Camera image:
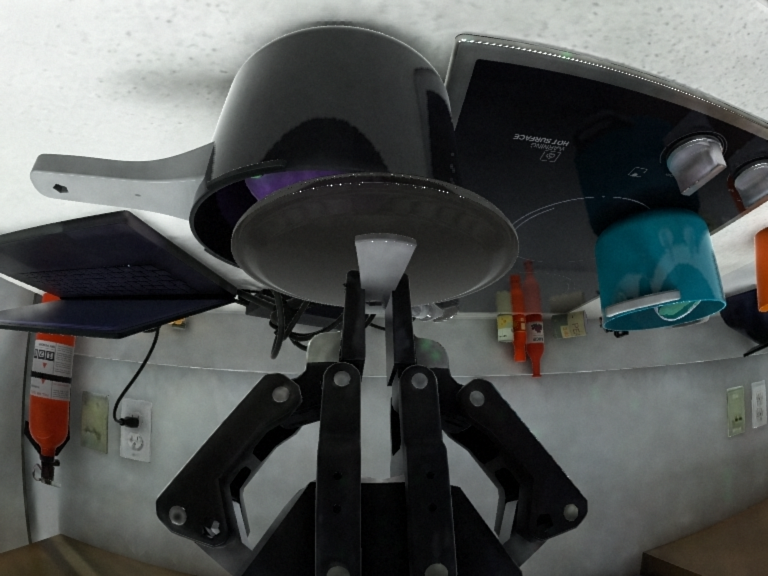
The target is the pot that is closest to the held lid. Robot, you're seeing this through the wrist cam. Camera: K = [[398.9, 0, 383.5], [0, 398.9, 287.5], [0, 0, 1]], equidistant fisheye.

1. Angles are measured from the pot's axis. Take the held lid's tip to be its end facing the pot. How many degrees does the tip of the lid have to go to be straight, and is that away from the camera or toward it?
4°, toward the camera

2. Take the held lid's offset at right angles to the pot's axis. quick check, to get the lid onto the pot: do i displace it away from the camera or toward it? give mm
away from the camera, 2.5 mm

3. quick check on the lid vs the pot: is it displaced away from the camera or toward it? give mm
toward the camera, 2.5 mm

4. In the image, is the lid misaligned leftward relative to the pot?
No

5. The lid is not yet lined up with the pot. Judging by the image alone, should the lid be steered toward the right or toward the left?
Toward the left

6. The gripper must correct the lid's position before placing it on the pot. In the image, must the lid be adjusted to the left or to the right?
To the left
